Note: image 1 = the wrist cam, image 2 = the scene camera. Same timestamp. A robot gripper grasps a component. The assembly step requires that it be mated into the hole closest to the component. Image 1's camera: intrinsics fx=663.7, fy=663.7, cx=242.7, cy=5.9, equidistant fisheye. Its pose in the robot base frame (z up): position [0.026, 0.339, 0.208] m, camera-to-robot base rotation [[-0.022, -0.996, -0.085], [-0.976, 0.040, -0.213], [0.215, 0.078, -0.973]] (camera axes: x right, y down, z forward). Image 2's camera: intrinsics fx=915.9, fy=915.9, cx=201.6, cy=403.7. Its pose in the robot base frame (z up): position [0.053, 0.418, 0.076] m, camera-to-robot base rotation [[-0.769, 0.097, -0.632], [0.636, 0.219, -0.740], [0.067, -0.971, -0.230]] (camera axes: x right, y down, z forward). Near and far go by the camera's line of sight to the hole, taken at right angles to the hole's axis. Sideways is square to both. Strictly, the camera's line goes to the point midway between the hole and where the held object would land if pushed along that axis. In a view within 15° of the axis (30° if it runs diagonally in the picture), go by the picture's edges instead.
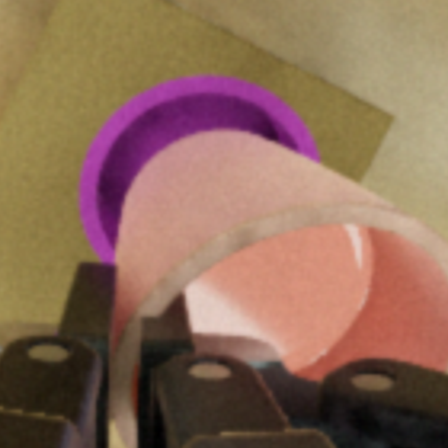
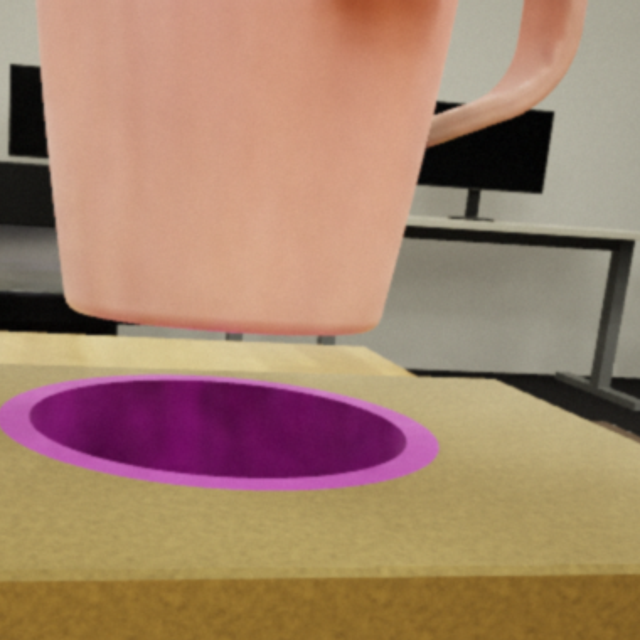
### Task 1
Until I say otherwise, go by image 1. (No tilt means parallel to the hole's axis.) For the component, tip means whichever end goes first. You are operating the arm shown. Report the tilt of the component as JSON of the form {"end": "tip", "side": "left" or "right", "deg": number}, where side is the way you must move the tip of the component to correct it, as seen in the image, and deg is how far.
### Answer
{"end": "tip", "side": "right", "deg": 2}
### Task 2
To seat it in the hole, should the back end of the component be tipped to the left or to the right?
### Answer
left
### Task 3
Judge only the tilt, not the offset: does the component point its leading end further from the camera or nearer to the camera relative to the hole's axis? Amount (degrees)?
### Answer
3 degrees nearer
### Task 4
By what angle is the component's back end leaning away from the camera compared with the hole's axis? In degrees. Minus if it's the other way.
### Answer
+3
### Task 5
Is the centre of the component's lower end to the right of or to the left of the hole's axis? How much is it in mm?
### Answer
0.6 mm right
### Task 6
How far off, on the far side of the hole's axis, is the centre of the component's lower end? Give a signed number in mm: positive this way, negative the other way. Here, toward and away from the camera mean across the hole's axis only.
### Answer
-0.2
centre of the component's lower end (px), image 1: (216, 217)
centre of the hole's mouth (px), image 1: (204, 197)
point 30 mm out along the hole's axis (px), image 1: (225, 242)
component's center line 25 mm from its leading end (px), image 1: (242, 264)
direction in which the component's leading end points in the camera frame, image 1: [-0.26, -0.11, 0.96]
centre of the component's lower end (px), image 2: (221, 318)
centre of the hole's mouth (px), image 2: (217, 419)
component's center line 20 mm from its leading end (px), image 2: (231, 184)
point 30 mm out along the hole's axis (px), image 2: (232, 224)
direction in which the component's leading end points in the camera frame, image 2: [-0.07, 0.98, 0.17]
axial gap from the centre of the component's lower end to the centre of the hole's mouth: 15.8 mm
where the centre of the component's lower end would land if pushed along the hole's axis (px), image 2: (214, 419)
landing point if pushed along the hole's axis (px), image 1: (205, 195)
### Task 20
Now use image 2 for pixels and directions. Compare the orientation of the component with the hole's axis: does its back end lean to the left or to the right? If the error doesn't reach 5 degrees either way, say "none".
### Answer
none
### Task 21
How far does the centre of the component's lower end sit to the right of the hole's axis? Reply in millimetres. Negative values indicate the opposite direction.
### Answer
-0.6
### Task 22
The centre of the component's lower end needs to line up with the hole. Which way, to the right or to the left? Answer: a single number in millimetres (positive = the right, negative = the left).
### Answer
+0.6
